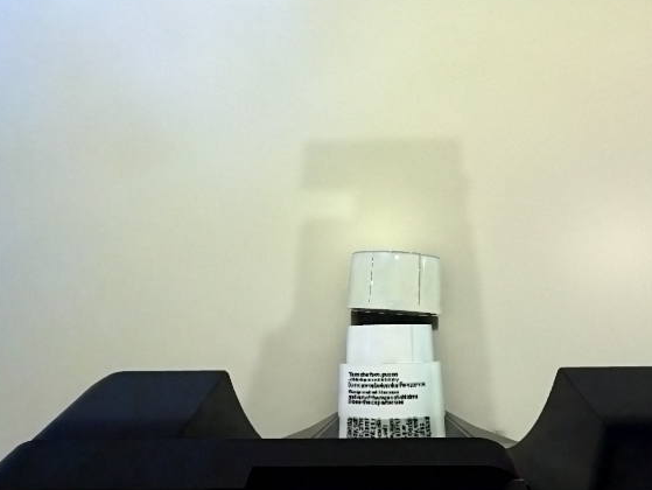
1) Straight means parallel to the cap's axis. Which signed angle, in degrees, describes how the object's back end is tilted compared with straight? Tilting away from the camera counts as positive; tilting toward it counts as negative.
-2.0°

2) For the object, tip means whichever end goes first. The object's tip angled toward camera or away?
away

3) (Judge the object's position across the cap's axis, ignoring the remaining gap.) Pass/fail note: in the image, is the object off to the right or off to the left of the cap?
Off to the left

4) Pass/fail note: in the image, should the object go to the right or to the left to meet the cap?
To the right

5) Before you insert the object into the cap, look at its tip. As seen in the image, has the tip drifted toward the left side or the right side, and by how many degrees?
The left side, 4.7 degrees

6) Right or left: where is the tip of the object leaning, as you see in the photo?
left

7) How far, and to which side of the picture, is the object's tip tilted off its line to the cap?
4.7° to the left
